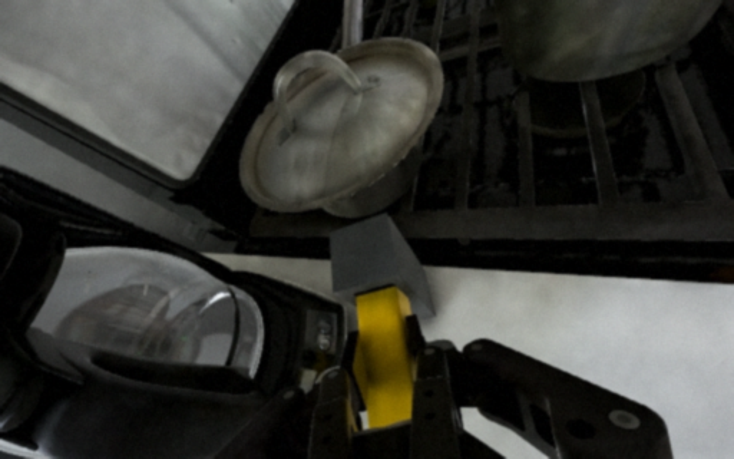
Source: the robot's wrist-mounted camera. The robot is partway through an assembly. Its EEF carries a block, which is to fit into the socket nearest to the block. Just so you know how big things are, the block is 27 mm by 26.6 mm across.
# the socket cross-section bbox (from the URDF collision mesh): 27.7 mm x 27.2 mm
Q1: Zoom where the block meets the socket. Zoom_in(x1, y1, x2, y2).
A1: zoom_in(310, 240, 510, 440)
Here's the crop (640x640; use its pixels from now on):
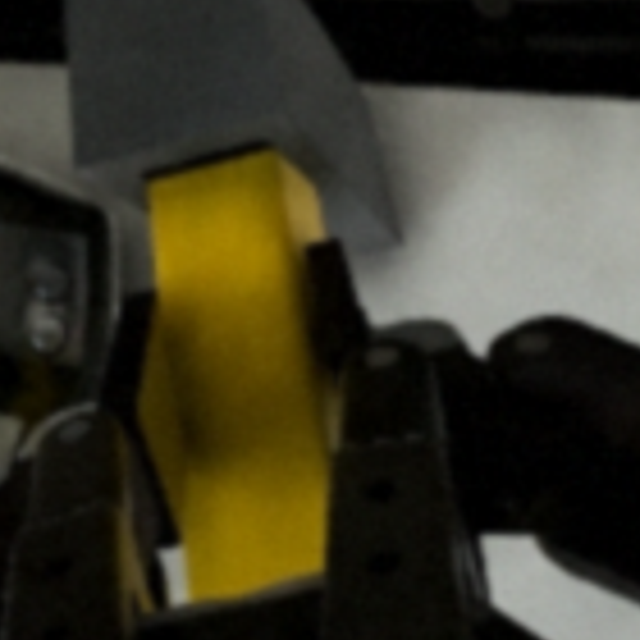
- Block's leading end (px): (233, 183)
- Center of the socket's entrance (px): (225, 176)
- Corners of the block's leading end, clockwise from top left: (145, 180), (274, 145), (315, 186), (199, 215)
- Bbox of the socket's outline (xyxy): [136, 137, 307, 210]
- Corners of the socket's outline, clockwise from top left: (136, 173), (265, 137), (307, 180), (190, 210)
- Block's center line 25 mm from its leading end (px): (253, 312)
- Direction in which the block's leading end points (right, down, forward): [-0.12, -0.83, 0.55]
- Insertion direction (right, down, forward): [-0.11, -0.82, 0.55]
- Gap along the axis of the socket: 2.4 mm
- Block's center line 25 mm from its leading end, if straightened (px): (253, 312)
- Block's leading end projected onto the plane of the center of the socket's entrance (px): (232, 172)

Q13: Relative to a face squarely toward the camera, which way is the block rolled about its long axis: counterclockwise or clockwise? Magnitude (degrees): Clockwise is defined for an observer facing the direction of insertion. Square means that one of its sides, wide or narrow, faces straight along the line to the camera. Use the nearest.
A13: 17.9° counterclockwise

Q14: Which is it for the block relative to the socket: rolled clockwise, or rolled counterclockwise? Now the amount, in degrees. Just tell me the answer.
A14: 0.1° counterclockwise

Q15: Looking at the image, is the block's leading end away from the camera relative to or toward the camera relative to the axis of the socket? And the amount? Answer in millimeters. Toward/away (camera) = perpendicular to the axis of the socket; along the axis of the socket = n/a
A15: Hard to tell from this view: somewhere between 7.0 mm toward and 5.0 mm away. I'd look again from closer, or from another side.
